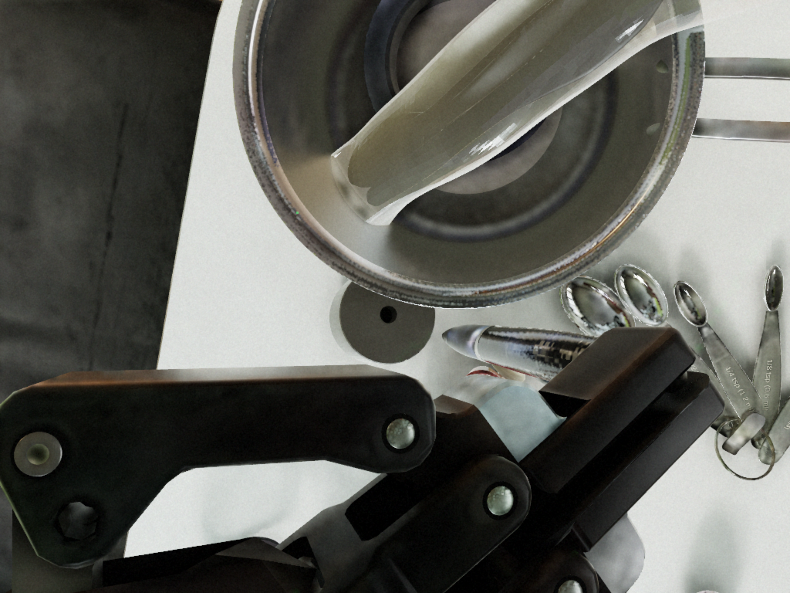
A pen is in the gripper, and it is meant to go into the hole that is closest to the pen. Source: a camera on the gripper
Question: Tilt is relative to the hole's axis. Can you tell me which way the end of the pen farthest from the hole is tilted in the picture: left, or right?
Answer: Left

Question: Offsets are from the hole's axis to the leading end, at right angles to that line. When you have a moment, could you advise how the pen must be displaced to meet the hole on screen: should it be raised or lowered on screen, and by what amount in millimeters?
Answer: Raised, 12.6 mm

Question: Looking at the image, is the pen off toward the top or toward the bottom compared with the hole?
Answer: It's off toward the bottom of the image.

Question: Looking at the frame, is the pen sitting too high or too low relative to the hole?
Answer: Too low

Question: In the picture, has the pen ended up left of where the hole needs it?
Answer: No

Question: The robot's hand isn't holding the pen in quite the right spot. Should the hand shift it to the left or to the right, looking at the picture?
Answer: It should shift it to the left.

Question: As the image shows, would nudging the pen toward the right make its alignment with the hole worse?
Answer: Yes

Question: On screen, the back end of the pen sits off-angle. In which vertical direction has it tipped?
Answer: Down

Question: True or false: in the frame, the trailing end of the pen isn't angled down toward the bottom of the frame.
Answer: False

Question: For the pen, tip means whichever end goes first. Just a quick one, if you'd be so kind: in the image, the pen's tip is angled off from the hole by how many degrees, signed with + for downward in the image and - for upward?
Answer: -4.4°
